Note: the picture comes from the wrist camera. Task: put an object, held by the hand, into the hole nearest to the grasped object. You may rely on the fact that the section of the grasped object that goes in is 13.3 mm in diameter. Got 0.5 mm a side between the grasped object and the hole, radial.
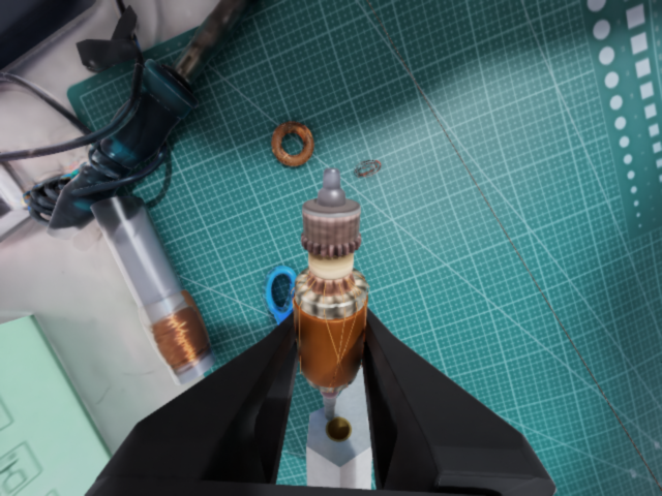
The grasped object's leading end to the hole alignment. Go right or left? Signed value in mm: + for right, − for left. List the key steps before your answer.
Leading end at (329, 415), hole at (338, 428)
Gap along the axis ≈ 6.6 mm
Pushed straight in, it lands at (329, 424)
Its miss has a component of 8.8 px left
Scale that way ≈ 1.54 px/mm
Offset = 8.8 / 1.54 = 5.7 mm
Answer: 5.7

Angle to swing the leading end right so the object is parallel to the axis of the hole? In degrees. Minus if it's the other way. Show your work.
Leading end at (329, 415)
50 mm back along its center line: (330, 367)
If it were straight, that would be at (329, 344)
The difference has a component of 1.4 px right
At about 1.72 px/mm, that's 1.4 / 1.72 = 0.8 mm
Its rear end leans asin(0.8 / 50) = 1° that way, so its leading end points left
Answer: 1

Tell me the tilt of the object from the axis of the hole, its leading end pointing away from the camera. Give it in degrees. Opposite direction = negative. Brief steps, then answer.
If it were straight, the object would be seen about 45° from end-on
It's seen about 24° from end-on
Its rear end leans 45 - 24 = 21° closer to the camera, so its leading end points farther from the camera
Answer: 21

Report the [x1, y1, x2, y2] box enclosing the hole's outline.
[327, 418, 349, 439]

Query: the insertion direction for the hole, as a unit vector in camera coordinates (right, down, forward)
[0.00, 0.99, 0.13]

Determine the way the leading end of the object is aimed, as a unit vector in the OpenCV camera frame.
[-0.01, 0.88, 0.47]

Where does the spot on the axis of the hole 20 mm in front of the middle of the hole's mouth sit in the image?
(338, 400)
